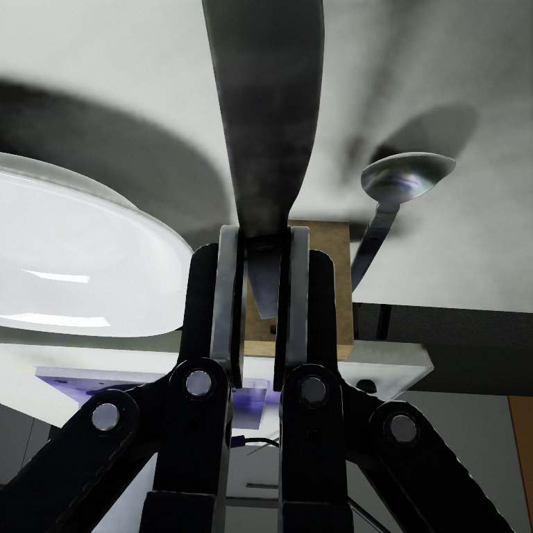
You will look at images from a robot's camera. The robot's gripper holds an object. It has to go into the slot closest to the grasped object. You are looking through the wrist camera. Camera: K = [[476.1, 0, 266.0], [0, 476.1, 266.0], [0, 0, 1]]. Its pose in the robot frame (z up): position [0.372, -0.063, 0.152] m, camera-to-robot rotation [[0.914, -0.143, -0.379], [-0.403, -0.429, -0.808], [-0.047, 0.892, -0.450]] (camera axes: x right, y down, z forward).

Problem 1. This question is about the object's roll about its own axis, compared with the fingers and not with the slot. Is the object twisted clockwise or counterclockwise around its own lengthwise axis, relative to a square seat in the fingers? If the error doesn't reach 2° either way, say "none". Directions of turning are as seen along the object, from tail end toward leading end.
counterclockwise
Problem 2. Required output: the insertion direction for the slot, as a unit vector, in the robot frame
[-0.42, -0.91, 0.00]
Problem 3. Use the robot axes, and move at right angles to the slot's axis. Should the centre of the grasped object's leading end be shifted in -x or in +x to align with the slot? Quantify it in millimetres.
5.9 mm +x
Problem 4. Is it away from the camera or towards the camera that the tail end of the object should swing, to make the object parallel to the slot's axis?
away
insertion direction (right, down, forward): [-0.01, 0.45, 0.89]
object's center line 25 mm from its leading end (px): [269, 304]
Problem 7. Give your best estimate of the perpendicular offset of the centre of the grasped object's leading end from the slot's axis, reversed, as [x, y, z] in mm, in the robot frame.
[5.9, -2.7, 1.1]
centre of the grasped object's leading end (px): [269, 315]
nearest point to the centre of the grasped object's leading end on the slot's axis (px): [282, 318]
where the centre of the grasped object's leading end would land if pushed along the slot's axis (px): [269, 327]
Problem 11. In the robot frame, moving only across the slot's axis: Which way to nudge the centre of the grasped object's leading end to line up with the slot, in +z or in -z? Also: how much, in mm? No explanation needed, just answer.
1.1 mm +z
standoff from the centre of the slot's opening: 18.2 mm
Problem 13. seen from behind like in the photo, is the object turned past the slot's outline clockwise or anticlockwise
anticlockwise
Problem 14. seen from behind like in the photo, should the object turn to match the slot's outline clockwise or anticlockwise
clockwise
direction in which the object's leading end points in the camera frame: [0.02, 0.28, 0.96]
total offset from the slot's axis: 6.6 mm
